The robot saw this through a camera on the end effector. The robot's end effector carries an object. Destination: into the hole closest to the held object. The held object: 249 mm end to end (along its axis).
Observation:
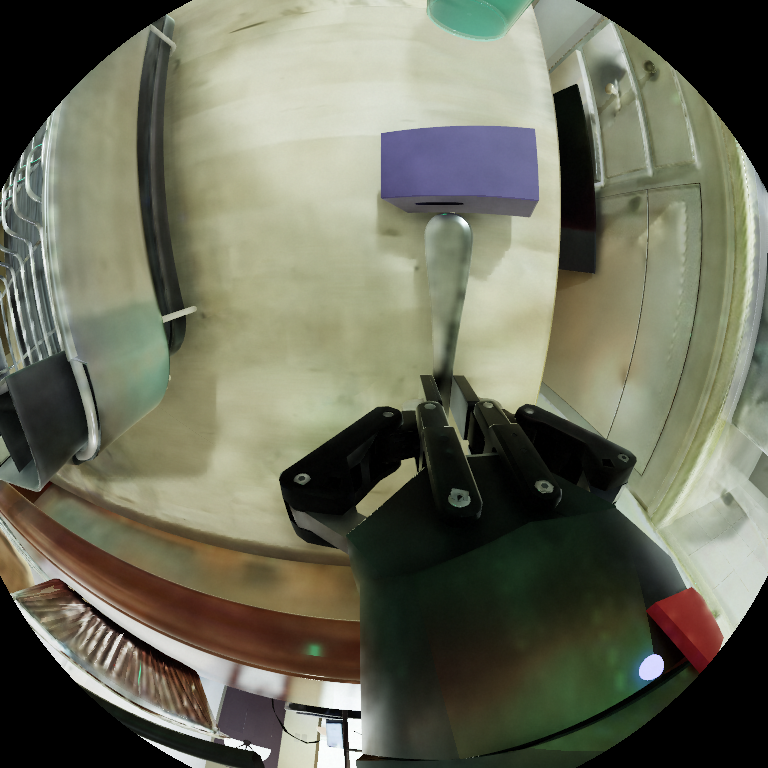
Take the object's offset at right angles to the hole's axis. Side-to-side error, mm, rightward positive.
5.0 mm

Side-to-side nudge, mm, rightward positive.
-5.0 mm

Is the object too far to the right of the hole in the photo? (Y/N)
Y
